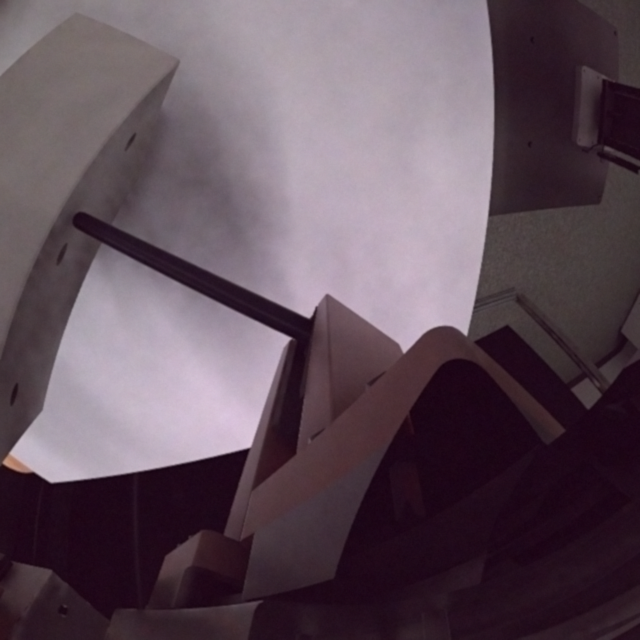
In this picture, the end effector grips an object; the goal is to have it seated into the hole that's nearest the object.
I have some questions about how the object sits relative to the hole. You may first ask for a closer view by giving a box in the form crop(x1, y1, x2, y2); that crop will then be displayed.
crop(20, 130, 180, 290)
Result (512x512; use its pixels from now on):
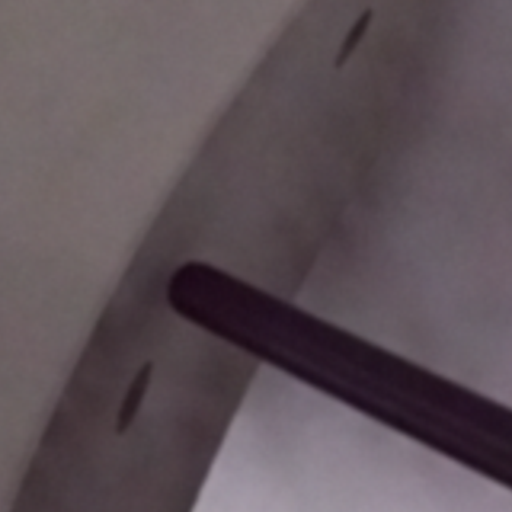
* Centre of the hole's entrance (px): (134, 397)
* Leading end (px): (172, 278)
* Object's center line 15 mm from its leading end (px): (340, 363)
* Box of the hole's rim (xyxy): [116, 360, 152, 435]
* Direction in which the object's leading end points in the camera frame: [-0.79, -0.40, -0.47]
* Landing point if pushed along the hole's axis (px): (168, 277)
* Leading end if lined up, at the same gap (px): (137, 399)

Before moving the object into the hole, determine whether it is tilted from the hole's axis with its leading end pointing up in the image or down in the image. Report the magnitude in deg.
0.6° up

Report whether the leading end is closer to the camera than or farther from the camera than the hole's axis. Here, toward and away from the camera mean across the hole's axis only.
Closer

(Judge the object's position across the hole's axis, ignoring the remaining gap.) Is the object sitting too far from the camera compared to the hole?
No

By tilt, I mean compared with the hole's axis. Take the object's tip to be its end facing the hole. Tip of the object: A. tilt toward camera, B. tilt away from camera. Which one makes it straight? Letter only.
A

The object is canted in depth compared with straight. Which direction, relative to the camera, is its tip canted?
Away from the camera
